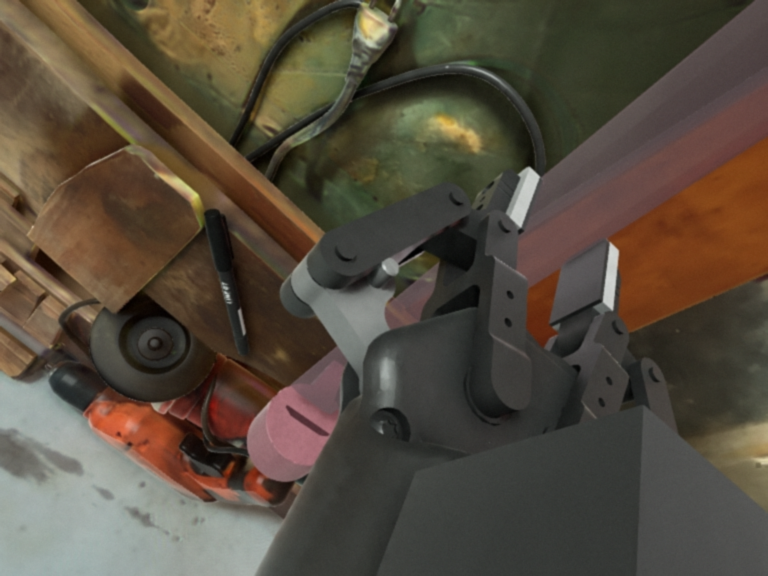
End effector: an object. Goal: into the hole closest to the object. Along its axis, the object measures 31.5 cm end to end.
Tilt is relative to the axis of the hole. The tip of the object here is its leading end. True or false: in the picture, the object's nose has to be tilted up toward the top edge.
False
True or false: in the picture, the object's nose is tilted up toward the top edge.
True
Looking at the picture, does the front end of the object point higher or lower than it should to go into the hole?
higher
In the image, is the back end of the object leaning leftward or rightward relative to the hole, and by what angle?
Rightward, 3°
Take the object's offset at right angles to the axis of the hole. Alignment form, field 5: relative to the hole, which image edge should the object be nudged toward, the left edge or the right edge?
Right edge
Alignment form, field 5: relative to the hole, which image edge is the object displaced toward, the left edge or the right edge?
Left edge
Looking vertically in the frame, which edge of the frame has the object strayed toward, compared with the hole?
The top edge
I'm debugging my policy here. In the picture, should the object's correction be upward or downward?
Downward
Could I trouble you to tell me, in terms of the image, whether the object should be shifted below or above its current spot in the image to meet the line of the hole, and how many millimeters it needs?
Below, 8 mm
